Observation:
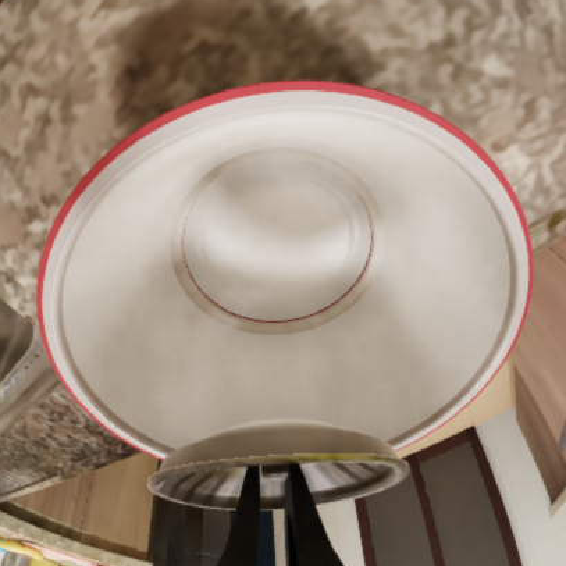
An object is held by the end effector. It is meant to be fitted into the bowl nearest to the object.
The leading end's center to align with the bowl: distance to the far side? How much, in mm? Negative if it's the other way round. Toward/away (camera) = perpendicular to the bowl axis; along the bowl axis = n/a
-26.5

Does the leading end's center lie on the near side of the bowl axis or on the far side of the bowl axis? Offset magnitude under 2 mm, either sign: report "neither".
far side

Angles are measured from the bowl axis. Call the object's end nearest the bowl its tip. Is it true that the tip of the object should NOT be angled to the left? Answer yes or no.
no

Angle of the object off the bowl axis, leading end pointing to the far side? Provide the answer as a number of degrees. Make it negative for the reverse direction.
-10

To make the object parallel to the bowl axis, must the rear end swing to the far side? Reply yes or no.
no
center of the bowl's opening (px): [298, 367]
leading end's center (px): [276, 444]
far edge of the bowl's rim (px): [303, 467]
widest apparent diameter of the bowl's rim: 457 px
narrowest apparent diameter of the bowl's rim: 351 px
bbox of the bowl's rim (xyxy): [60, 112, 515, 467]
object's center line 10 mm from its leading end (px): [278, 472]
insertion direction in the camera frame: [-0.03, -0.67, 0.74]
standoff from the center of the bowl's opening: 10.6 mm
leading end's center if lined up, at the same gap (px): [302, 396]
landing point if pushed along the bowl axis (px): [274, 418]
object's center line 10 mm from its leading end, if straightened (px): [278, 470]
